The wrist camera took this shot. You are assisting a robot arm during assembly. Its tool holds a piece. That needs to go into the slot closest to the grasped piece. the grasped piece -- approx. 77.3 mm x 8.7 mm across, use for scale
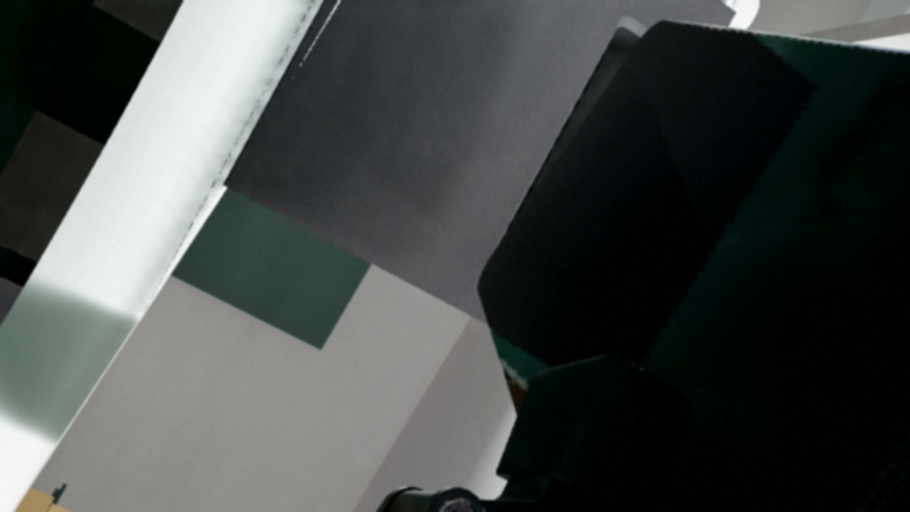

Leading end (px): [572, 162]
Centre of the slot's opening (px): [567, 153]
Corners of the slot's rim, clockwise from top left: [619, 23], [647, 41], [515, 281], [487, 265]
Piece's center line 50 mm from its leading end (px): [631, 217]
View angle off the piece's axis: 17°
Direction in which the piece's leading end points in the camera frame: [-0.09, -0.31, 0.95]
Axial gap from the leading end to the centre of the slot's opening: 34.7 mm
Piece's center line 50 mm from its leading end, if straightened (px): [671, 169]
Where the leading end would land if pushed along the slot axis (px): [527, 159]
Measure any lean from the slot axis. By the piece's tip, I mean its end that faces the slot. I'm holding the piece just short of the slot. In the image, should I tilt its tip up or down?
Down
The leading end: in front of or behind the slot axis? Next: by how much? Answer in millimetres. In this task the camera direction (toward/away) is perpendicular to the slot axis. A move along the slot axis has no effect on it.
In front, 11.7 mm
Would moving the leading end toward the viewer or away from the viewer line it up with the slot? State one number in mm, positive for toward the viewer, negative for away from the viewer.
-11.7
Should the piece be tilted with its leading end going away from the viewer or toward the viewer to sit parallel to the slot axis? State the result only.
Toward
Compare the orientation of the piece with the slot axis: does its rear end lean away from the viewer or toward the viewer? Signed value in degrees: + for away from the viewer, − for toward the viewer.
-8
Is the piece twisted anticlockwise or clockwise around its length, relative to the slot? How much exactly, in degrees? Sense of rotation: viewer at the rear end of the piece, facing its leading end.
Clockwise, 2°
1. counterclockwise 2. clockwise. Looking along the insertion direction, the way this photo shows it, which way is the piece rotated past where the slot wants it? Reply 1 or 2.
2
